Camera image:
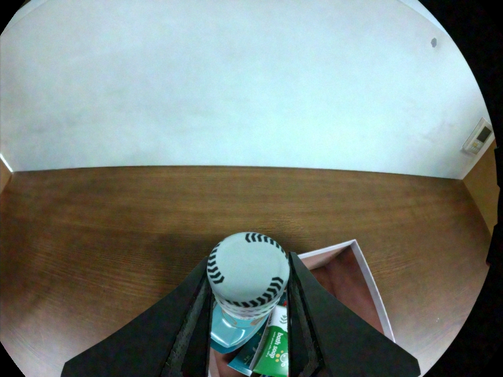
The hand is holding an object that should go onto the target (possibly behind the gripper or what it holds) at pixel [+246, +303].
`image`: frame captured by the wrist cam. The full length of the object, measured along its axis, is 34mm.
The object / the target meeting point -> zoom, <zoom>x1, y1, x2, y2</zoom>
<zoom>200, 230, 310, 340</zoom>
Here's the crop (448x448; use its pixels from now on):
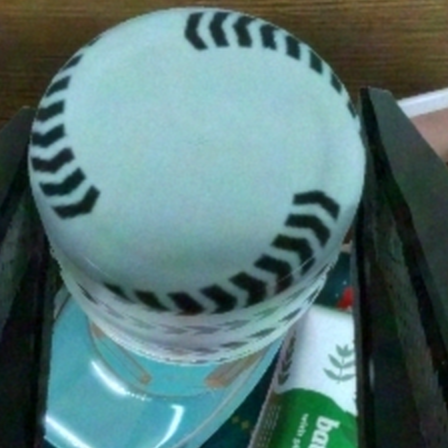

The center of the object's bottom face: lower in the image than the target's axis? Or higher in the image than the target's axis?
Higher

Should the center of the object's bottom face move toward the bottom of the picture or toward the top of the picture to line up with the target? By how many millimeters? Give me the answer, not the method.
Down, 6.4 mm

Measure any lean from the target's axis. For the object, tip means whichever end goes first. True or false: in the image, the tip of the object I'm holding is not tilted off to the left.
True

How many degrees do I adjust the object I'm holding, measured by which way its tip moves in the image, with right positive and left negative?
-4°

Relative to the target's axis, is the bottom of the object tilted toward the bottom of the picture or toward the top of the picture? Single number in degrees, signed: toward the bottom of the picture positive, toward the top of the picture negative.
6

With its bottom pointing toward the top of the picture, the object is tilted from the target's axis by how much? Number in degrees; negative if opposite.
-6
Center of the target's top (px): x=188, y=296
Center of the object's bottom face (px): x=193, y=243
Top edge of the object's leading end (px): x=193, y=128
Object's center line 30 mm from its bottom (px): x=196, y=158
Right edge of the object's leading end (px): x=321, y=240
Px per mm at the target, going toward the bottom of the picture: 7.3
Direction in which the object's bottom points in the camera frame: [-0.03, 0.70, 0.72]

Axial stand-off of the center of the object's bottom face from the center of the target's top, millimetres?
Hard to tell when looking along the axis: roughly 0 to 8 mm. A look from the side would help.
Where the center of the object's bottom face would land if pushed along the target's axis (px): x=189, y=250
